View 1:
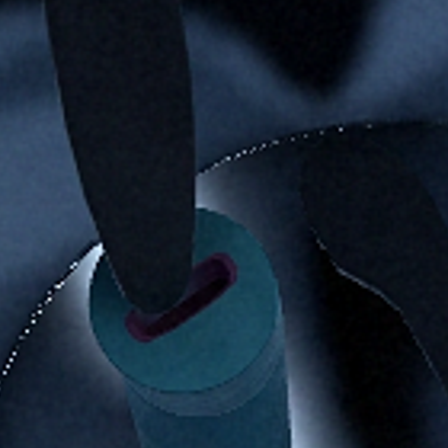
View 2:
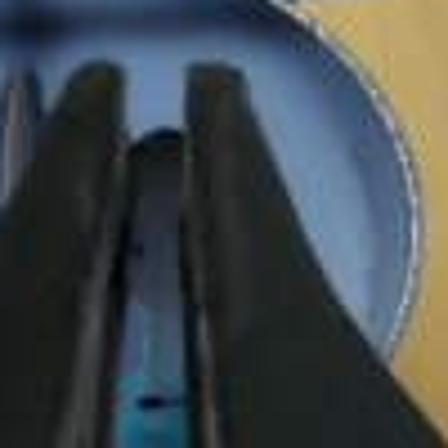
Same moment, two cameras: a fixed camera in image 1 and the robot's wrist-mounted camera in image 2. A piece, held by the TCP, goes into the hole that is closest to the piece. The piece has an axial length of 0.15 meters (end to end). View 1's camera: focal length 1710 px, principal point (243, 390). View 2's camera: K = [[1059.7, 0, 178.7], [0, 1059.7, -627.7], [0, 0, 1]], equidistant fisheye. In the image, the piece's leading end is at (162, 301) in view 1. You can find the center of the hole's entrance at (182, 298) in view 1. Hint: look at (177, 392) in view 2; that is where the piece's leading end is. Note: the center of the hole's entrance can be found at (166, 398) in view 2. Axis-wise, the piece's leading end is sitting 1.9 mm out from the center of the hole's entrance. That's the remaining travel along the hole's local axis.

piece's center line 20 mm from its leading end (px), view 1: (142, 173)
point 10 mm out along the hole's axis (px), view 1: (174, 280)
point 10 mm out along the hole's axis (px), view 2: (170, 371)
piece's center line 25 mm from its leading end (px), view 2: (177, 372)
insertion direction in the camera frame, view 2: [-0.07, 1.00, -0.05]
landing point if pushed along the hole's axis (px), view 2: (177, 397)
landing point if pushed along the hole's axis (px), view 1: (163, 305)
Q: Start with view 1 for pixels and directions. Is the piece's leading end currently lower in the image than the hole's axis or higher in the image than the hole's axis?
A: lower
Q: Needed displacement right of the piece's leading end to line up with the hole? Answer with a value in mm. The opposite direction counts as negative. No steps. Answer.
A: 2.0
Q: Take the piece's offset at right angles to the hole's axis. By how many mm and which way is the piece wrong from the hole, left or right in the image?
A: 2.0 mm left
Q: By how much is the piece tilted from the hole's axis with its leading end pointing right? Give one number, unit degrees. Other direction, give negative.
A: 1.0
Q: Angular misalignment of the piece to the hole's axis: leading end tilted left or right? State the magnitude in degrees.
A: 1.0° right
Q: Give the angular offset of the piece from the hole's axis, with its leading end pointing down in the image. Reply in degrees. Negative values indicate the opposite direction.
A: 28.2
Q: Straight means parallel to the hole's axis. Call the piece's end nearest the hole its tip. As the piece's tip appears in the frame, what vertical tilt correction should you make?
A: Tip tilted up
